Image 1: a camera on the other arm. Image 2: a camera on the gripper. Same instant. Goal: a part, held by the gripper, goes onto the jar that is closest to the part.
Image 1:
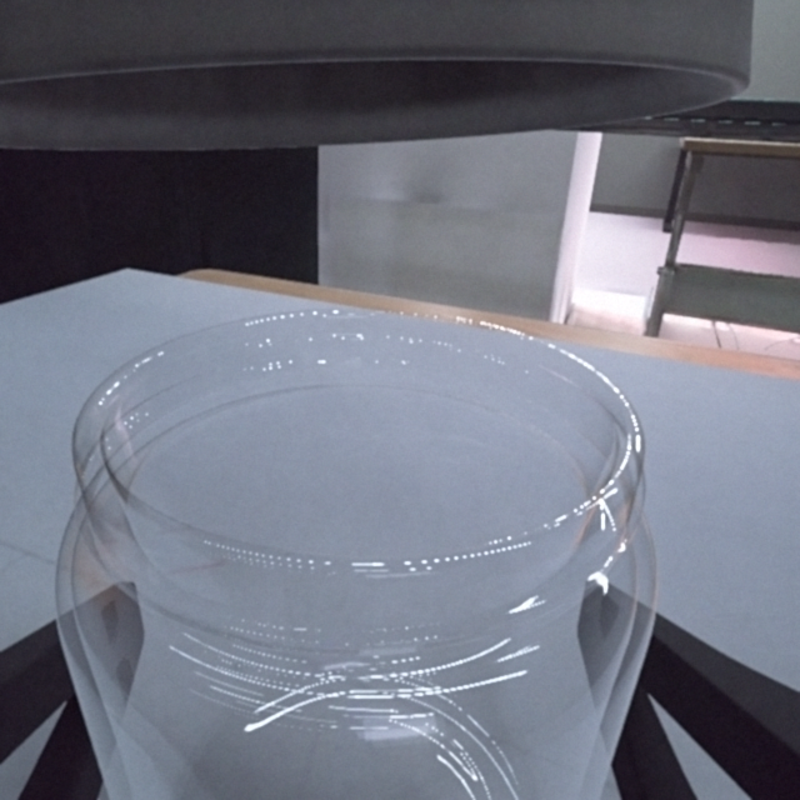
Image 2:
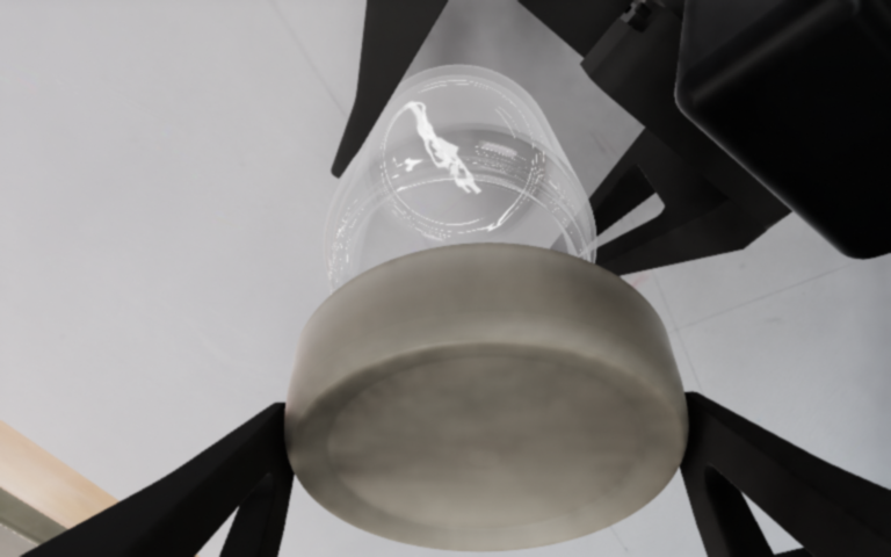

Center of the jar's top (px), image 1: (367, 386)
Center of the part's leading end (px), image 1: (323, 127)
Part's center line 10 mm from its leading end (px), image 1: (315, 25)
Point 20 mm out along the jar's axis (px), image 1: (369, 239)
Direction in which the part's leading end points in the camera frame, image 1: [0.05, 0.93, 0.35]
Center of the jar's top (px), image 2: (459, 297)
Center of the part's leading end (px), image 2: (480, 390)
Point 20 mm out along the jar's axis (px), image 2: (460, 344)
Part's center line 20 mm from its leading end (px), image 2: (484, 471)
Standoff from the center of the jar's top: 32.3 mm
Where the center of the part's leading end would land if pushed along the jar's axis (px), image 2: (475, 306)
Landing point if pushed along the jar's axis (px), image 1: (328, 386)

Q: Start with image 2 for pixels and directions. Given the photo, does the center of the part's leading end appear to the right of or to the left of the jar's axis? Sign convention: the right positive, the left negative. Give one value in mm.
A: 4.3

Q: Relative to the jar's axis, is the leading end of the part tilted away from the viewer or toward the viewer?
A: Toward

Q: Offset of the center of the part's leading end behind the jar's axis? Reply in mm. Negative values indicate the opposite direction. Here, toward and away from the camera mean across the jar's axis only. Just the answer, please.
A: 3.3
